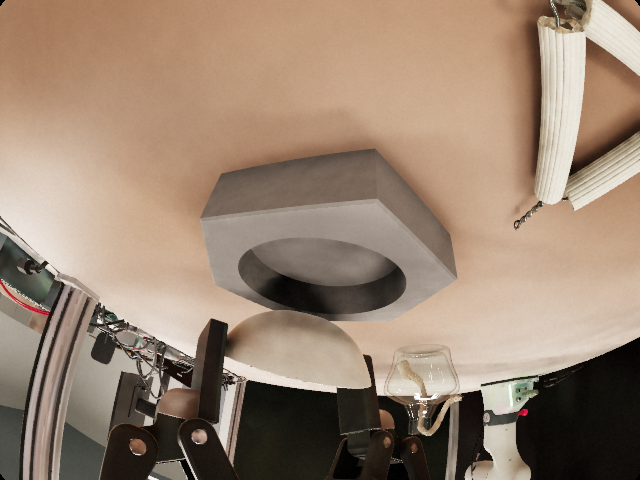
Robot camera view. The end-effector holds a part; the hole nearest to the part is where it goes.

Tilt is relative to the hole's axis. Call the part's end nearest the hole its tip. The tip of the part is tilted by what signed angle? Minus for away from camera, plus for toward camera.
+11°

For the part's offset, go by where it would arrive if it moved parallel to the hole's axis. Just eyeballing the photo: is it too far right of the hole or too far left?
It's too far left.

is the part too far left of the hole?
yes

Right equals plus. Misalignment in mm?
-4.6 mm

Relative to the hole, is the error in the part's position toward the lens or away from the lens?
Away from the lens

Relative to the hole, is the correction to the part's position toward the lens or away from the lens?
Toward the lens

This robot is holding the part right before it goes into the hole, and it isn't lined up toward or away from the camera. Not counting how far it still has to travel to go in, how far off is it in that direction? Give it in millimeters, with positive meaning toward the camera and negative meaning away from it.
-20.8 mm

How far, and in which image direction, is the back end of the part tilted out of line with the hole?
5° to the left

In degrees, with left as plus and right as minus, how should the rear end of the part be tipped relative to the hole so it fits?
-5°
